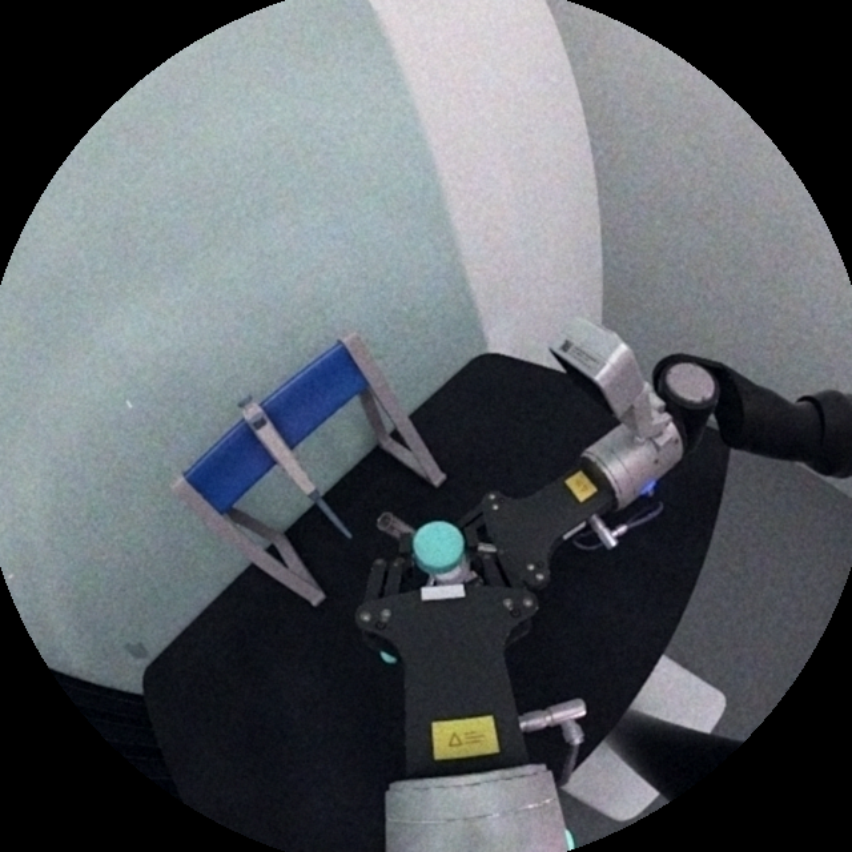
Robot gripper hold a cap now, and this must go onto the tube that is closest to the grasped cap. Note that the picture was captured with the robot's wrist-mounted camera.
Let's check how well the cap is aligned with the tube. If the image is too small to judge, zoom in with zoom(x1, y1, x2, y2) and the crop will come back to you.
zoom(380, 480, 520, 620)
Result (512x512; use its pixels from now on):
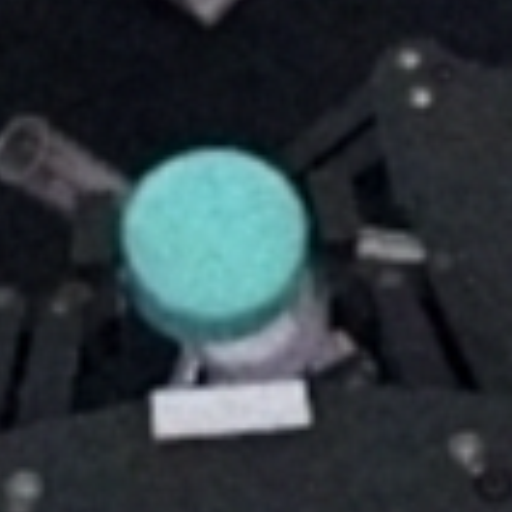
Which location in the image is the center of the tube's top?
[237, 301]
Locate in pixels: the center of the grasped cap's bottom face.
[213, 258]
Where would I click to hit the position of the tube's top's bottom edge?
[239, 368]
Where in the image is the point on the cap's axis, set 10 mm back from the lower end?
[214, 239]
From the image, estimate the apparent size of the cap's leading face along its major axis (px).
184
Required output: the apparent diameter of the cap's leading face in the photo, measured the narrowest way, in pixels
169
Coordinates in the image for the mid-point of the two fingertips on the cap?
[209, 196]
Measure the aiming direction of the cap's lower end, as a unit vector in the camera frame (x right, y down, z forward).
[0.03, 0.69, 0.73]
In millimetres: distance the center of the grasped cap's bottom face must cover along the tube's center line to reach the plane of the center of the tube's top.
Hard to tell from this far: probably 18 to 42 mm. A closer look would help.
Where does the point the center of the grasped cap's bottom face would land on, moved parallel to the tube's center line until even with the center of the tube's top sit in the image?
[239, 293]
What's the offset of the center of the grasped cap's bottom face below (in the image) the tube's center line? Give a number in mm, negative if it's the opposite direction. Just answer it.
-1.7
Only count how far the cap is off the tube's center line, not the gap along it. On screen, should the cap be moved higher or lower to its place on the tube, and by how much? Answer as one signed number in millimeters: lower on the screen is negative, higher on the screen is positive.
-1.7 mm
